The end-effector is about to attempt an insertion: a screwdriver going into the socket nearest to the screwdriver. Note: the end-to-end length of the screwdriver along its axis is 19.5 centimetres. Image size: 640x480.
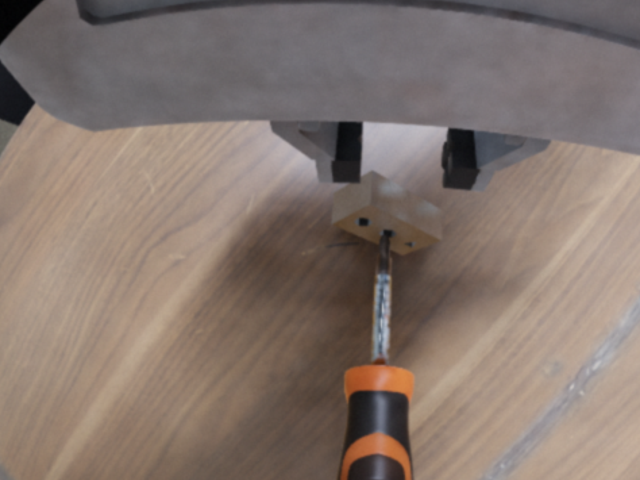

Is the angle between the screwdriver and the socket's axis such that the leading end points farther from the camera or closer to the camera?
Farther
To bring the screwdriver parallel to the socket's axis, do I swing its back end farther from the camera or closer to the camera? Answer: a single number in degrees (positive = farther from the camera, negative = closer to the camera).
4
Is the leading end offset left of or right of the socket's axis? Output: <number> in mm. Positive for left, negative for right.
2
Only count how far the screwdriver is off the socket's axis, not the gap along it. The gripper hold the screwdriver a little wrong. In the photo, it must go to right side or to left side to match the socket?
Right side
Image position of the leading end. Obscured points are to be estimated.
(384, 235)
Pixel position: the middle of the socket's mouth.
(388, 233)
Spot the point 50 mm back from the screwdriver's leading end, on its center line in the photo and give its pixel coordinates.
(381, 325)
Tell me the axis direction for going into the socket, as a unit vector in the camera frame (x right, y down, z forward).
[0.03, -0.94, 0.33]
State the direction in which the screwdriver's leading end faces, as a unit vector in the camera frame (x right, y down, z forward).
[0.03, -0.92, 0.39]
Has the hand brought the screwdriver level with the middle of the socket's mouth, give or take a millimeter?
Yes
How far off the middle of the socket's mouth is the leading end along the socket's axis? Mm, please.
0 mm
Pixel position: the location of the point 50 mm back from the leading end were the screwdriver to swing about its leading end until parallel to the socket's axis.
(382, 327)
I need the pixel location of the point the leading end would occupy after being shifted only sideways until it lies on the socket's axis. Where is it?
(388, 233)
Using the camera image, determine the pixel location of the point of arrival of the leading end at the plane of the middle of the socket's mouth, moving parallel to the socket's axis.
(385, 235)
